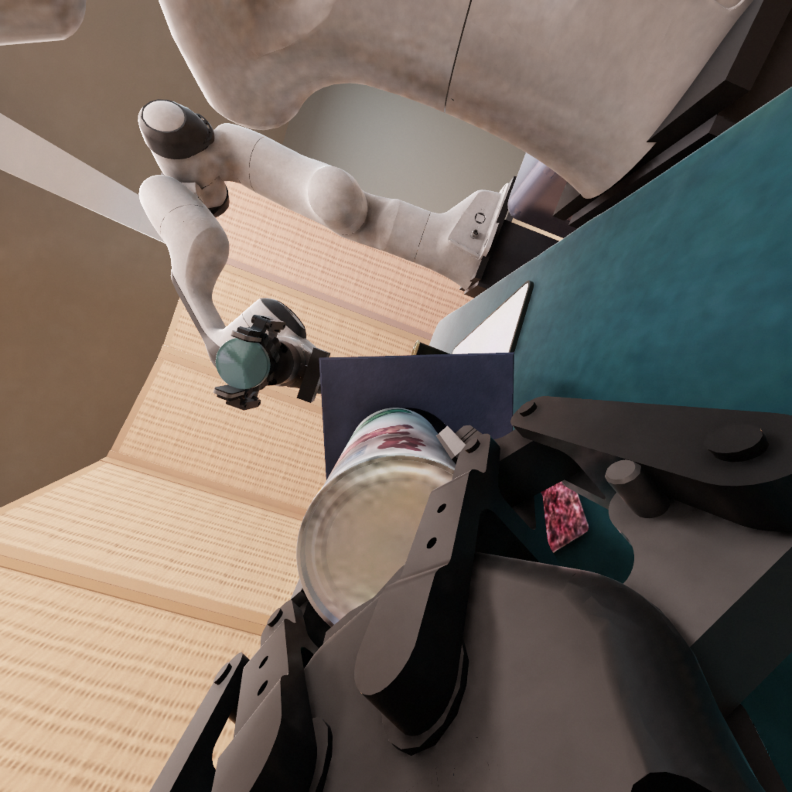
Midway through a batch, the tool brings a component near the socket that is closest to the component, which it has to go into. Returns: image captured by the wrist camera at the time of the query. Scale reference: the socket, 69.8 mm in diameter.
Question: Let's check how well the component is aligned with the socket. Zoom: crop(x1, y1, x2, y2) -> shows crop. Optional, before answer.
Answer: crop(190, 340, 500, 650)
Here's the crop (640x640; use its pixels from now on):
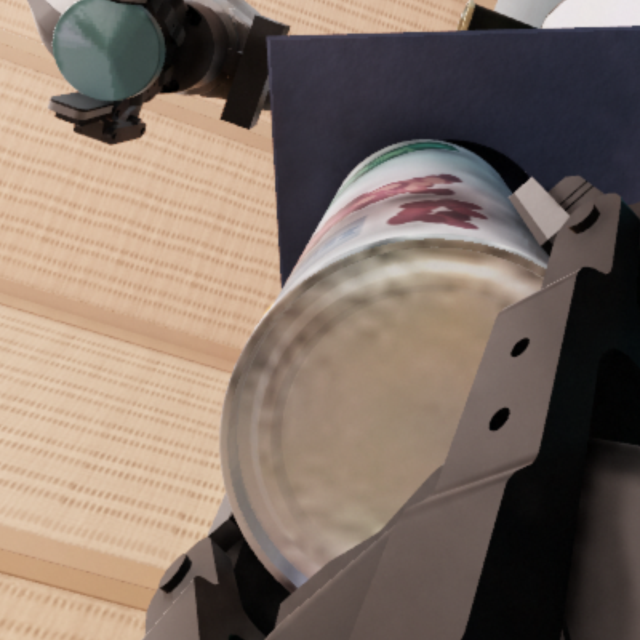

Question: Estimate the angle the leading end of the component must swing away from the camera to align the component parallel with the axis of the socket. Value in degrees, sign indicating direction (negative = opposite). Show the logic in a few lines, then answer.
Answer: Leading end at (424, 235)
50 mm back along its center line: (426, 289)
If it were straight, that would be at (426, 296)
The difference has a component of 6.5 px toward the camera
At about 3.73 px/mm, that's 6.5 / 3.73 = 1.7 mm
Its rear end leans asin(1.7 / 50) = 2° that way, so its leading end points away from the camera
So: -2

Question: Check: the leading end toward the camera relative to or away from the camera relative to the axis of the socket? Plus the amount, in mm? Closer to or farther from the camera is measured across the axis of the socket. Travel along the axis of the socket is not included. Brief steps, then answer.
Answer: Leading end at (424, 235), socket at (449, 241)
Gap along the axis ≈ 2.2 mm
Pushed straight in, it lands at (423, 233)
Its miss has a component of 10.3 px toward the camera
Scale that way ≈ 2.85 px/mm
Offset = 10.3 / 2.85 = 3.6 mm
So: 3.6 mm toward

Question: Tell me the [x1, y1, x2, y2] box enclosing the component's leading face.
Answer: [327, 139, 519, 328]

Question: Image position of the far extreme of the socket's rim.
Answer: (459, 337)

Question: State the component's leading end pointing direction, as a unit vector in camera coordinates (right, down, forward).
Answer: [-0.01, -0.09, 1.00]
